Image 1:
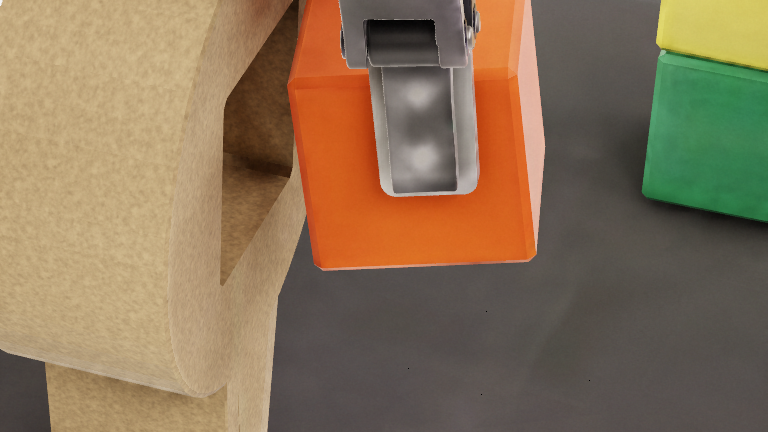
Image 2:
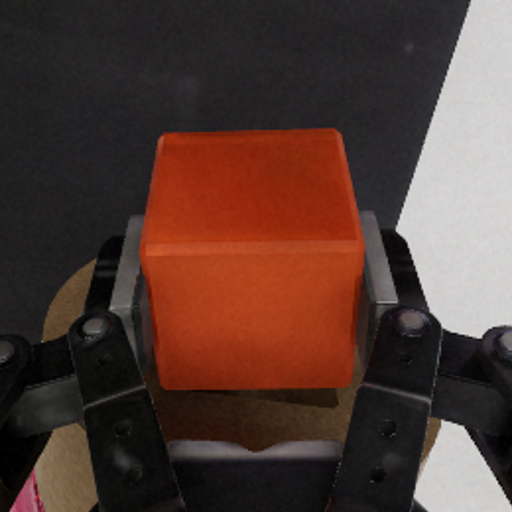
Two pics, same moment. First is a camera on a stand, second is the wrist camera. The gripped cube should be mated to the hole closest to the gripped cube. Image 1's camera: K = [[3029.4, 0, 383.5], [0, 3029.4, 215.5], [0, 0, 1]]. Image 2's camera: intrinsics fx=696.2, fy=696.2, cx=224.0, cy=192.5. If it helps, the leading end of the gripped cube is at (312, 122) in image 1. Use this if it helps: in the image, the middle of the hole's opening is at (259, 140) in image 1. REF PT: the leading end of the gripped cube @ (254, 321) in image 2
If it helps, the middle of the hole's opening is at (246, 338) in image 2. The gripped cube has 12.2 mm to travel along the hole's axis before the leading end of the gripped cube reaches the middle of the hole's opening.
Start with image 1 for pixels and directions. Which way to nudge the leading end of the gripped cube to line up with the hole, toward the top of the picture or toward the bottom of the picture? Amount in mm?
Down, 6 mm

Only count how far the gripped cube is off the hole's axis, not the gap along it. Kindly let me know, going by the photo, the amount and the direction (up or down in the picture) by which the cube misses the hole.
Up, 6 mm

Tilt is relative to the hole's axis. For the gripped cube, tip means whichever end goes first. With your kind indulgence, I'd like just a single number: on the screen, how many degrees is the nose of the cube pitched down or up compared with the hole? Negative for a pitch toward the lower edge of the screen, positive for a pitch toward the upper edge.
-15.0°

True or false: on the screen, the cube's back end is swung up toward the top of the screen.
True

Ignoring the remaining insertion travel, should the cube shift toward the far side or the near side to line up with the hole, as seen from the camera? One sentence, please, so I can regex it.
It should shift toward the far side.

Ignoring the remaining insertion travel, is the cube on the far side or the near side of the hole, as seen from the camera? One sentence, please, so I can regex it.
It is on the near side.

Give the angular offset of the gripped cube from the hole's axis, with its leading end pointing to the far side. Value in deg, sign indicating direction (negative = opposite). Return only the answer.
-5.0

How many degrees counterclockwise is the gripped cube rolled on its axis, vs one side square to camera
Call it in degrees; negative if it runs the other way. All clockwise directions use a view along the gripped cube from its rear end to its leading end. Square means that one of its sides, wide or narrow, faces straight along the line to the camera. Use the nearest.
30.4
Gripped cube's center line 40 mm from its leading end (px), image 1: (488, 113)
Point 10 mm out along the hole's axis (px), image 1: (301, 149)
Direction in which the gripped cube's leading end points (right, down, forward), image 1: [-0.99, 0.05, 0.13]
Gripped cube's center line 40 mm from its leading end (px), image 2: (251, 212)
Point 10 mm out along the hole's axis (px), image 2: (252, 311)
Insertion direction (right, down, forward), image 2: [-0.18, 0.88, 0.45]
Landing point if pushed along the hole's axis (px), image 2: (246, 354)
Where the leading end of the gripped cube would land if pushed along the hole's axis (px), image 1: (261, 111)
